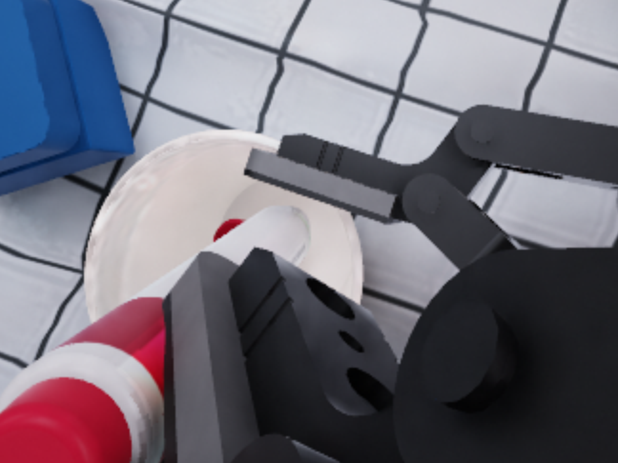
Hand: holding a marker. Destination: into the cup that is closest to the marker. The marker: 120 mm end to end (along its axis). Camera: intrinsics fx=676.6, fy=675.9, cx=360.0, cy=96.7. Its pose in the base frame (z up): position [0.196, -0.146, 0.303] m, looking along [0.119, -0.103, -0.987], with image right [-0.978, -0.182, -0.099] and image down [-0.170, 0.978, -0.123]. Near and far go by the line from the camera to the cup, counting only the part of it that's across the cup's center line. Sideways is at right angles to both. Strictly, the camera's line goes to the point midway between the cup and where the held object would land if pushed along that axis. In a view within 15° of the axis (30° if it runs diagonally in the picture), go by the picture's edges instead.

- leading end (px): (289, 227)
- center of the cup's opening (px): (219, 272)
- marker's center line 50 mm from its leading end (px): (242, 273)
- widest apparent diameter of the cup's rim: 273 px
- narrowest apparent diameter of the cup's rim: 258 px
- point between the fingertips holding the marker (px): (205, 409)
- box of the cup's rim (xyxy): [91, 138, 351, 411]
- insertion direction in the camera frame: [0.10, 0.12, 0.99]
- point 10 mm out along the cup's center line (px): (207, 277)
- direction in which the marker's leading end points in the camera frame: [0.06, 0.03, 1.00]
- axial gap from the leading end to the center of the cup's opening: 0.47 cm
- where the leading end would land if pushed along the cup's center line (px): (292, 226)
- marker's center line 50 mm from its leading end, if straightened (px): (233, 246)
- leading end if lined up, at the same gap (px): (213, 274)

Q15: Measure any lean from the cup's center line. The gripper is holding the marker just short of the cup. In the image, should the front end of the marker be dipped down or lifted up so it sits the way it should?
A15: down

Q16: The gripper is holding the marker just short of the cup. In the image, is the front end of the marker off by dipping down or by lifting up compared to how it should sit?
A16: up

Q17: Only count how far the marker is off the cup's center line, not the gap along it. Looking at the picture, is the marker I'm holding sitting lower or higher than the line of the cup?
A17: higher

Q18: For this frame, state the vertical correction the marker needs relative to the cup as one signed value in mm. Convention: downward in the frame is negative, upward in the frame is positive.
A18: -4.0 mm

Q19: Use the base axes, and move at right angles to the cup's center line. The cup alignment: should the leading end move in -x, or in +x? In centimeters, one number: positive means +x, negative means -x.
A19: +1.68

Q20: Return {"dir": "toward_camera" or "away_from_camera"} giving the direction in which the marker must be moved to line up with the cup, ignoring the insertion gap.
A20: {"dir": "away_from_camera"}

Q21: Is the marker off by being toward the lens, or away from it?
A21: Toward the lens, 22.4 mm.

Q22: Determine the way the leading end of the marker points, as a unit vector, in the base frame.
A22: [0.05, -0.09, -0.99]

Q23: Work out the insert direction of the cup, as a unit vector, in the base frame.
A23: [0.00, 0.00, -1.00]

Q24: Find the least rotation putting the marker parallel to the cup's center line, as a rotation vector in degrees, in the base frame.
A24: [5, 3, 0]
